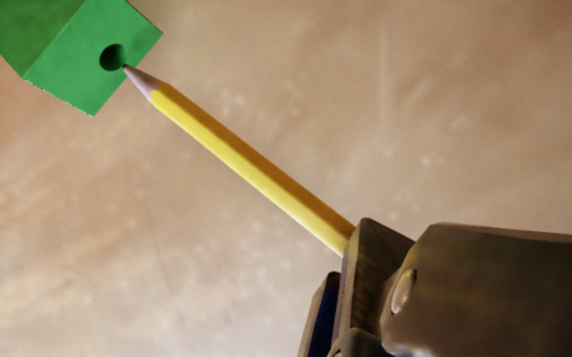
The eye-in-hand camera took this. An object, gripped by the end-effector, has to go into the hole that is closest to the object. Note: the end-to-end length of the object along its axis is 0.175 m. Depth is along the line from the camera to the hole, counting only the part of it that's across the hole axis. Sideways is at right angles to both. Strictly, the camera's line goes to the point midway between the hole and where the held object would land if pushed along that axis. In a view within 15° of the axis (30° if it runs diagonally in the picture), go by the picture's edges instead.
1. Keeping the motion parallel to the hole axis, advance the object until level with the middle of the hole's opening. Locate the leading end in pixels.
[118, 60]

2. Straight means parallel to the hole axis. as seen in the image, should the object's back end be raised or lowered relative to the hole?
it should be lowered.

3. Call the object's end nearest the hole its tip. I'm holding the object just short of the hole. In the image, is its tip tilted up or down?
Down

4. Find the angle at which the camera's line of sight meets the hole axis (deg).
44

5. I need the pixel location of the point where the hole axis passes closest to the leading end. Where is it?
[119, 62]

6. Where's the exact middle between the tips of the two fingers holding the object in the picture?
[388, 279]

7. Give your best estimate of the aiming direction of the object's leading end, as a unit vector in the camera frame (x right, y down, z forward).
[-0.71, -0.55, 0.44]

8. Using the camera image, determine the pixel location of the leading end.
[124, 65]

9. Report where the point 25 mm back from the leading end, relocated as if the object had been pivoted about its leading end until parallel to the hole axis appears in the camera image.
[178, 117]

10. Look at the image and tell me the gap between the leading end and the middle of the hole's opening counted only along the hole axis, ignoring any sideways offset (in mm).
2.7

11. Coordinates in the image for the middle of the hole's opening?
[113, 57]

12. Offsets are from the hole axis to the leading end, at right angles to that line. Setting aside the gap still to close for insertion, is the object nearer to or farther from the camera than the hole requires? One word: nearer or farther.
farther

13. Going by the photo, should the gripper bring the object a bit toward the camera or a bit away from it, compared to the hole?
A bit toward the camera, 2.0 mm.

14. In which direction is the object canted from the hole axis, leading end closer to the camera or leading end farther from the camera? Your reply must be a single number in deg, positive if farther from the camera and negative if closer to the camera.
0
